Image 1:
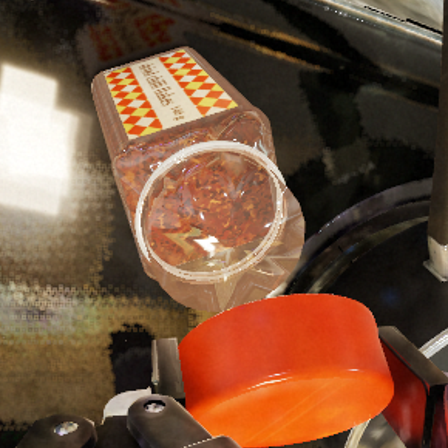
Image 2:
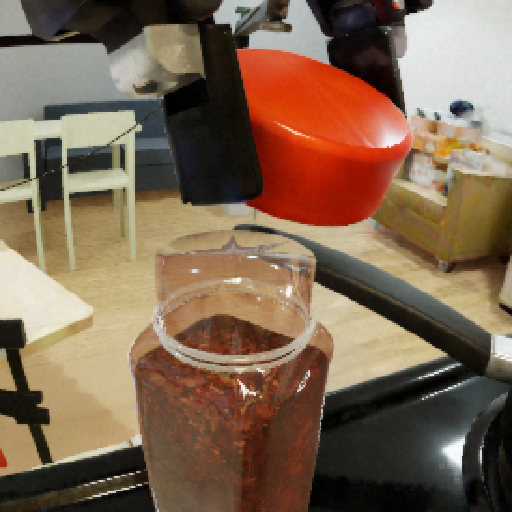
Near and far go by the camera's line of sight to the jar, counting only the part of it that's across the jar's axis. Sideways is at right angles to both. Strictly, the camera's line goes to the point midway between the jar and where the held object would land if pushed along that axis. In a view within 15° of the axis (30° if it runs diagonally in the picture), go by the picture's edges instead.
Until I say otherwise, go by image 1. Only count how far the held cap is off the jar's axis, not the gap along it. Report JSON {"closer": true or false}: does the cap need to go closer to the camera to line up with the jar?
{"closer": true}
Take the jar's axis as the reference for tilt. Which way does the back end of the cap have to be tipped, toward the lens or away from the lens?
Toward the lens
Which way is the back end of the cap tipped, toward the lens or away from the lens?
Away from the lens
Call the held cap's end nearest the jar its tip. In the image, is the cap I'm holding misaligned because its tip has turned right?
Yes
